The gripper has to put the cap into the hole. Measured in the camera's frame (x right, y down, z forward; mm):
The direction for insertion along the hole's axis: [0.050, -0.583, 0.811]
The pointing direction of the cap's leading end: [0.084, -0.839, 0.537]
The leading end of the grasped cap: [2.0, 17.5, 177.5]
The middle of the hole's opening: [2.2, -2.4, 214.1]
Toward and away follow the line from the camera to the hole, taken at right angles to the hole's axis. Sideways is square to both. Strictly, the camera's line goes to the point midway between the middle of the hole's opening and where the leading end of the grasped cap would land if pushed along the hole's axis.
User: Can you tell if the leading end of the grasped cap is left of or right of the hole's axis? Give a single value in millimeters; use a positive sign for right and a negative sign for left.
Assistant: 1.6
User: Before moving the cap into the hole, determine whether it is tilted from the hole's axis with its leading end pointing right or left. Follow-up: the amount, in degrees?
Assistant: right, 1°
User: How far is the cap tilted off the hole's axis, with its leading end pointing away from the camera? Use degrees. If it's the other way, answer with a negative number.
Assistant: -22
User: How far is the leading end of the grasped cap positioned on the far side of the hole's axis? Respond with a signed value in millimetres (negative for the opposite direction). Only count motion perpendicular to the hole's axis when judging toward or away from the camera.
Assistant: -5.3
